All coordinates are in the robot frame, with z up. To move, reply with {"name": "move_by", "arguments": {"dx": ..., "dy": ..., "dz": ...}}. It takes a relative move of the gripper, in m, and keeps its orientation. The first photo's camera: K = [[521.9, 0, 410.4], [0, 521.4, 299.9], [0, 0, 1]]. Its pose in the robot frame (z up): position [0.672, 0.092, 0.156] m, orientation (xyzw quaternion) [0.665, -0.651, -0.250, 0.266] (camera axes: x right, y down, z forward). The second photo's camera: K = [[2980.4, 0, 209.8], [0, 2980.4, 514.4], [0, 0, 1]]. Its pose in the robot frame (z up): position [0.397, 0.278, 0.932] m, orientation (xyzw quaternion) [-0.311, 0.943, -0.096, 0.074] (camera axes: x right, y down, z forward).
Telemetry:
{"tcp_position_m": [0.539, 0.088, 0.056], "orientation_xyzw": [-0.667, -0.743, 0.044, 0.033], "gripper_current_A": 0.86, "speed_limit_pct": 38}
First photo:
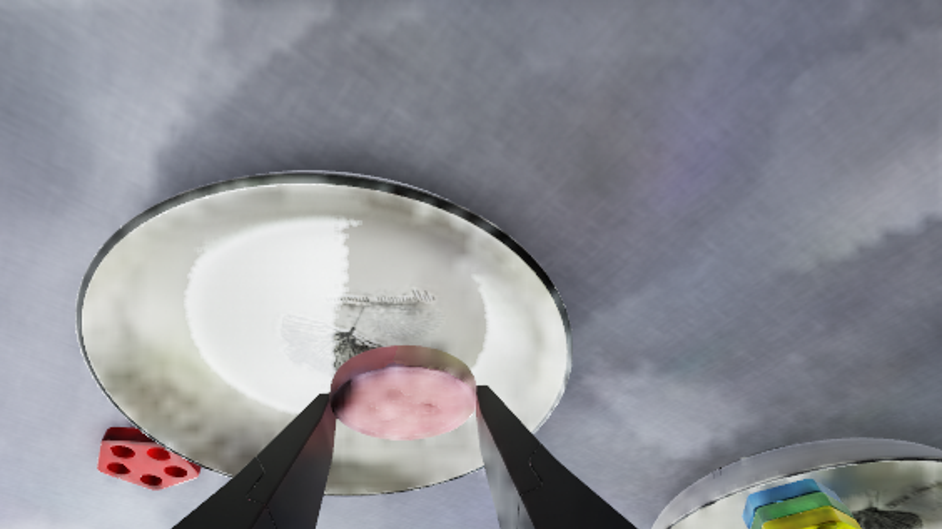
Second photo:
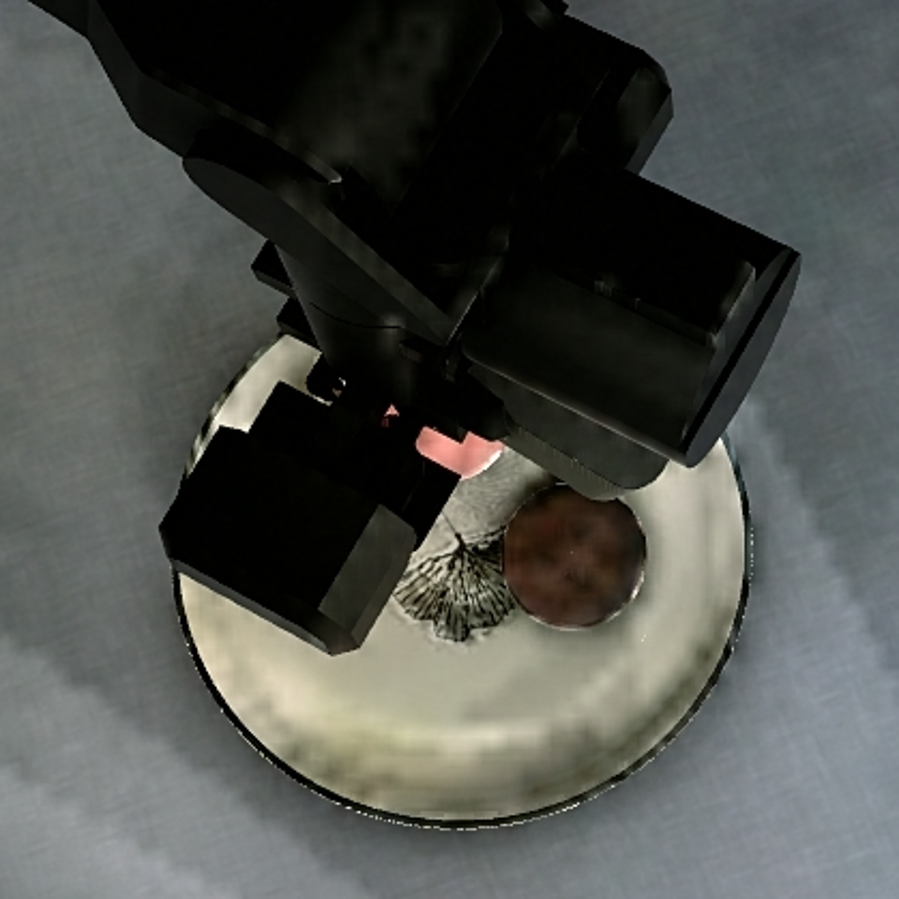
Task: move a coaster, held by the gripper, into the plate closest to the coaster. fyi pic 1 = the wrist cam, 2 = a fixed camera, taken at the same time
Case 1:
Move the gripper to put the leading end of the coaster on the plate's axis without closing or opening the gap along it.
{"name": "move_by", "arguments": {"dx": -0.026, "dy": 0.026, "dz": 0.000}}

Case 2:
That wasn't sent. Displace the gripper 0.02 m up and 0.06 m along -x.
{"name": "move_by", "arguments": {"dx": -0.060, "dy": 0.000, "dz": 0.020}}
